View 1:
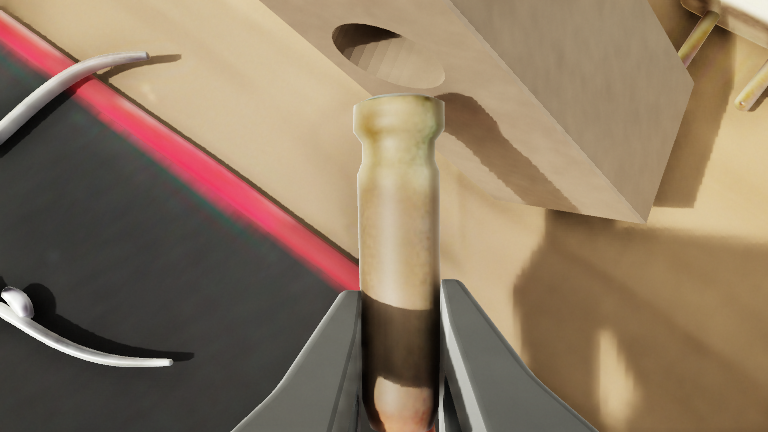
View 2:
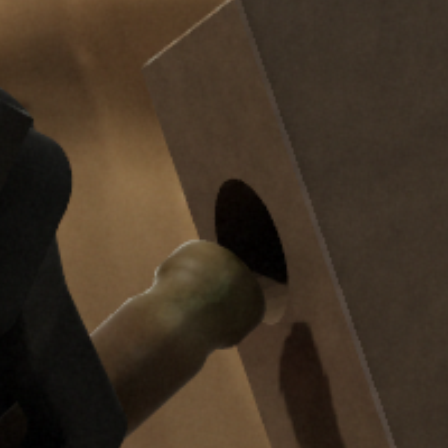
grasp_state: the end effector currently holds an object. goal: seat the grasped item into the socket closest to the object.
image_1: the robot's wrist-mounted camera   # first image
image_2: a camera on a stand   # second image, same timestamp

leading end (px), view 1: (398, 98)
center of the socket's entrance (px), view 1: (387, 57)
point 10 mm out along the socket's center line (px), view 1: (363, 111)
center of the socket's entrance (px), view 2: (250, 251)
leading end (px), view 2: (225, 279)
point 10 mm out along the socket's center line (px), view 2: (180, 273)
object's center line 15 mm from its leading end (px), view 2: (152, 352)
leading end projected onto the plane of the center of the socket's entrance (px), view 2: (267, 266)
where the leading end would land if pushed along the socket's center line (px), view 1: (412, 66)

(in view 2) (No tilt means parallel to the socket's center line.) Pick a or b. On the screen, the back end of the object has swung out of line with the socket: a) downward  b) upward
a

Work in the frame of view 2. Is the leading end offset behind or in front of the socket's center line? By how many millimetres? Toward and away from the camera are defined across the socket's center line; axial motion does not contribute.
in front, 3.6 mm

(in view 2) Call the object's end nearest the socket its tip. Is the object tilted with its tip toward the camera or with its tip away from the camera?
It's tilted 15° with its tip away from the camera.

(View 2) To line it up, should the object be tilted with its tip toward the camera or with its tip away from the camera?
Tilt it 15° with its tip toward the camera.

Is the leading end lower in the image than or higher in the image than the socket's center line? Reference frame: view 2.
lower

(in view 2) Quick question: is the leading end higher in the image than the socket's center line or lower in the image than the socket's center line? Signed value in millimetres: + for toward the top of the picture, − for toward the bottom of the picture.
-2.5
